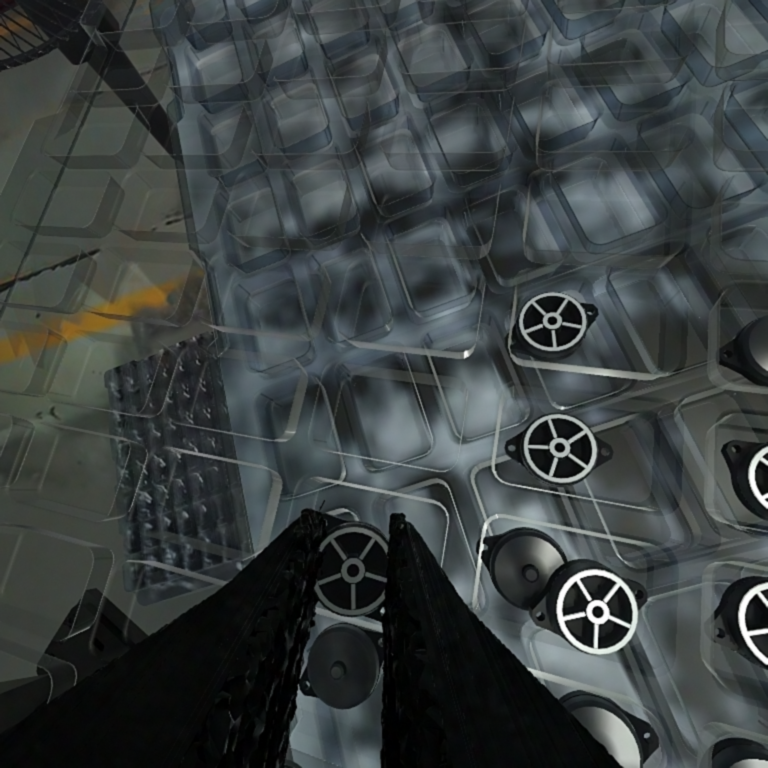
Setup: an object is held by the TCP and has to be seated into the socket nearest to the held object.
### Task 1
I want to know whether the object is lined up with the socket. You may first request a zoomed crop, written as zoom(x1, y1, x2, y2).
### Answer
zoom(220, 390, 560, 730)
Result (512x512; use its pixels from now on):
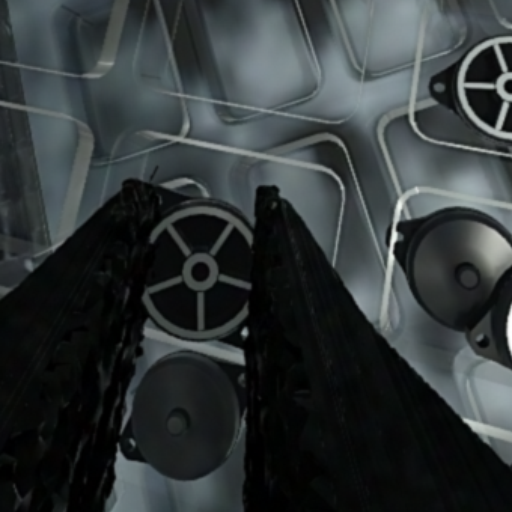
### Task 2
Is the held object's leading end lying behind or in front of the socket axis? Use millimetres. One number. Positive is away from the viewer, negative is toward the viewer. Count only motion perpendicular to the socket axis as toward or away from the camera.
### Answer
-0.1
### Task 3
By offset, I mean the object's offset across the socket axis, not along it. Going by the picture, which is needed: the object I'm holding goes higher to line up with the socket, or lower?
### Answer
higher
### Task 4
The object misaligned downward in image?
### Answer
Yes
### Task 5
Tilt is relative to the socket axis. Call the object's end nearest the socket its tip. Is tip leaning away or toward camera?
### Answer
away
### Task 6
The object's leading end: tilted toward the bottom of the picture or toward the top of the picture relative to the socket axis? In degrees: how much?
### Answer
Up, 8°
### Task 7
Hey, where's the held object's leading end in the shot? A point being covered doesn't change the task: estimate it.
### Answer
(201, 263)
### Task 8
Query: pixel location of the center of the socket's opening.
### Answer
(215, 223)
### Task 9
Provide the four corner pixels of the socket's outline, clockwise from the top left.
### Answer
(121, 123), (350, 169), (324, 339), (86, 275)
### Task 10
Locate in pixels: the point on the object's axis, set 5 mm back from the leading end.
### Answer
(200, 269)
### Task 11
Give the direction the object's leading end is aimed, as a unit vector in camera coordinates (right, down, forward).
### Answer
[-0.05, 0.21, 0.98]
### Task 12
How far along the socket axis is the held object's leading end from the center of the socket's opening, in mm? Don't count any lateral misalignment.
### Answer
13.6 mm
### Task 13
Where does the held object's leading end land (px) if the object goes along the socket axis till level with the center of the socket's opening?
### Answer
(223, 254)
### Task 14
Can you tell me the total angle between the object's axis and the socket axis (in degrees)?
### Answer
16°
